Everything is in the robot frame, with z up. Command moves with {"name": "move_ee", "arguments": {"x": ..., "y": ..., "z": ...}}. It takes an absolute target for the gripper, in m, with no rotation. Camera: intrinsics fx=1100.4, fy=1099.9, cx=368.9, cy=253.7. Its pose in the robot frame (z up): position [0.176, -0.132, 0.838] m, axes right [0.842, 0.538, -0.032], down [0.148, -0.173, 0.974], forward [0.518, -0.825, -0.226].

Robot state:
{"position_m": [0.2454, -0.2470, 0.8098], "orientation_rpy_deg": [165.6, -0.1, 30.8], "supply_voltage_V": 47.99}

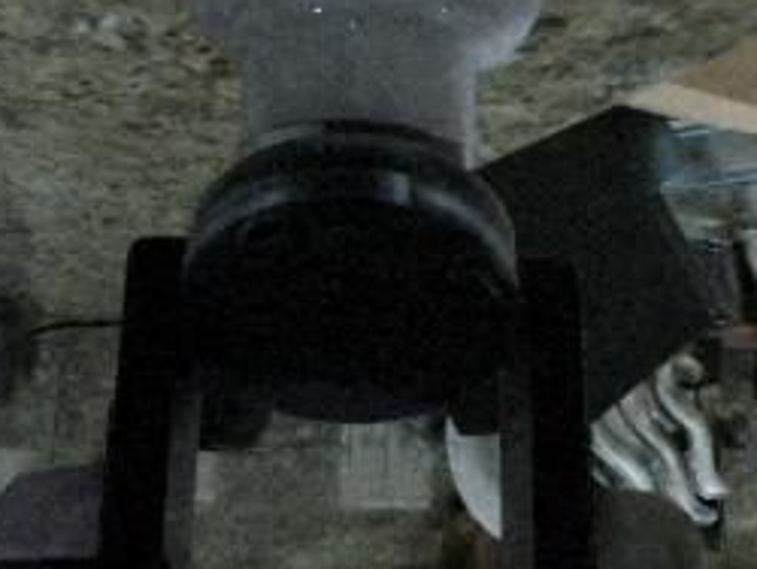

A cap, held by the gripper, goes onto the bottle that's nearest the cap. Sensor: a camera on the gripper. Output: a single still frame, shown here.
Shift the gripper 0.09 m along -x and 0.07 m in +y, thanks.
{"name": "move_ee", "arguments": {"x": 0.1554, "y": -0.1770, "z": 0.8098}}
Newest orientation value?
[165.6, -0.1, 30.8]
